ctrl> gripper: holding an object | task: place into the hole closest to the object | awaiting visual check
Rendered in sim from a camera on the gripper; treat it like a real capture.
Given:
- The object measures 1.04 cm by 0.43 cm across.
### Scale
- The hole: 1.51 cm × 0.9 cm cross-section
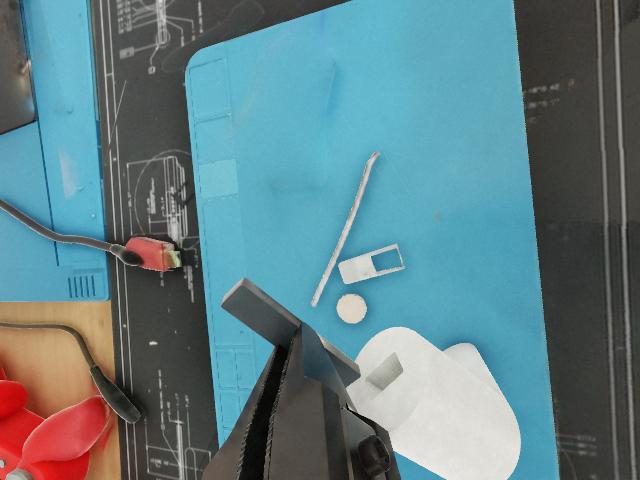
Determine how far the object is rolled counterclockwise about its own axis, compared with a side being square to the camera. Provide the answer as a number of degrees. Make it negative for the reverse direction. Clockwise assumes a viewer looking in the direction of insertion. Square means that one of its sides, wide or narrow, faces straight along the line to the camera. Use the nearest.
-34
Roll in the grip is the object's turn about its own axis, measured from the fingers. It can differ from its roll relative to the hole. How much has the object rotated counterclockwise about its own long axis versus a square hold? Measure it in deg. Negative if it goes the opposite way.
-1
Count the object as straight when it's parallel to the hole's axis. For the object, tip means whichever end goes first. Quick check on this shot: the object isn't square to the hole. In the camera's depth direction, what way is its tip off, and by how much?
Away from the camera, 3°
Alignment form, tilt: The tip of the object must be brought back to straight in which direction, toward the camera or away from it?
The tip must be brought back 3° toward the camera.
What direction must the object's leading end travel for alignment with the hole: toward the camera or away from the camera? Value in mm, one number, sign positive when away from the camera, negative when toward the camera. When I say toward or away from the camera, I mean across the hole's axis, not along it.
-4.7
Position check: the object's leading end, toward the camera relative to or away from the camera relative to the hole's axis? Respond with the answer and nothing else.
away
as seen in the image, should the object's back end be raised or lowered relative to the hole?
it should be lowered.
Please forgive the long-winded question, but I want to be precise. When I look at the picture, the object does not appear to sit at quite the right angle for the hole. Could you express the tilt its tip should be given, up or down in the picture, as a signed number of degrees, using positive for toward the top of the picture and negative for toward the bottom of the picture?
+4°
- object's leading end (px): (349, 379)
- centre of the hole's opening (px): (383, 375)
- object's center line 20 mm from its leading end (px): (306, 347)
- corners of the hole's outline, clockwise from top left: (364, 379), (394, 350), (404, 371), (370, 401)
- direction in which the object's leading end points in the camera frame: [0.69, 0.64, 0.33]
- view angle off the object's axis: 51°
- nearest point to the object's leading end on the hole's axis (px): (367, 365)
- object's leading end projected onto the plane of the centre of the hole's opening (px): (365, 389)
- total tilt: 5°
